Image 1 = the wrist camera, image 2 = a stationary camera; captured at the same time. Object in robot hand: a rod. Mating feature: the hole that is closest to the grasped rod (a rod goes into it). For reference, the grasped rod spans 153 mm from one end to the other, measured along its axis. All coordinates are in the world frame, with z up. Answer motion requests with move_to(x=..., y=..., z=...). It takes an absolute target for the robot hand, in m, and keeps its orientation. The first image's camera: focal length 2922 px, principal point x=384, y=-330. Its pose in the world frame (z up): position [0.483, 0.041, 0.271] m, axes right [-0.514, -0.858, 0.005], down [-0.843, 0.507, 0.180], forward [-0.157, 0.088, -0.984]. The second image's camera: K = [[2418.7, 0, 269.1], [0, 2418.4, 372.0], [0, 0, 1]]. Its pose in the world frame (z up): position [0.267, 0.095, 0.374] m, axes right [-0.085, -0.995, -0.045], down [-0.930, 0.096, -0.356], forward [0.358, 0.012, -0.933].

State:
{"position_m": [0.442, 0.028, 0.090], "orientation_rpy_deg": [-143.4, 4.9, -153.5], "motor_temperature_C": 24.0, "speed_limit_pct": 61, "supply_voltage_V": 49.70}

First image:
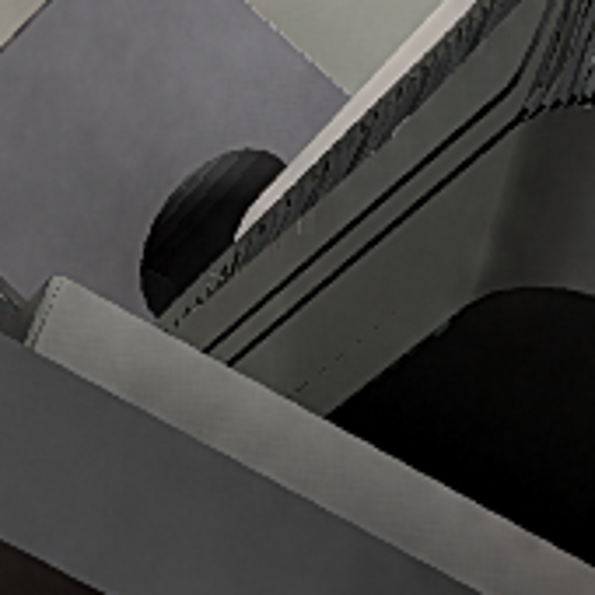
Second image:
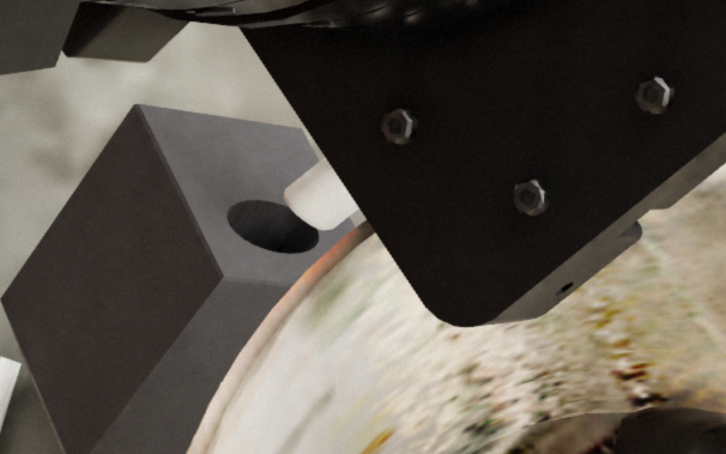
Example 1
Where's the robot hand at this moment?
[0.442, 0.028, 0.090]

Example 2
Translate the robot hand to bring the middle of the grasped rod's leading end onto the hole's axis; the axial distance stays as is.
move_to(x=0.445, y=0.029, z=0.089)

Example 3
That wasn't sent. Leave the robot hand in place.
move_to(x=0.442, y=0.028, z=0.090)
